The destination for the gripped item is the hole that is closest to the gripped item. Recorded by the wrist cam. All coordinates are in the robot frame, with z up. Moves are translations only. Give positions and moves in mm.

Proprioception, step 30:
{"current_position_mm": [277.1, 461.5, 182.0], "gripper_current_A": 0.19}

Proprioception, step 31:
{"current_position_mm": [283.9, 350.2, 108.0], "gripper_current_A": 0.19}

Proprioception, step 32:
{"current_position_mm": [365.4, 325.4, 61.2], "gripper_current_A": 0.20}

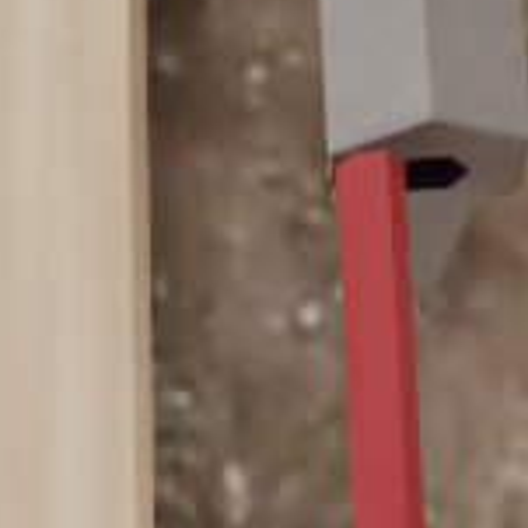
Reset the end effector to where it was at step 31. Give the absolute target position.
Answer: [283.9, 350.2, 108.0]
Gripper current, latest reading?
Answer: 0.20 A
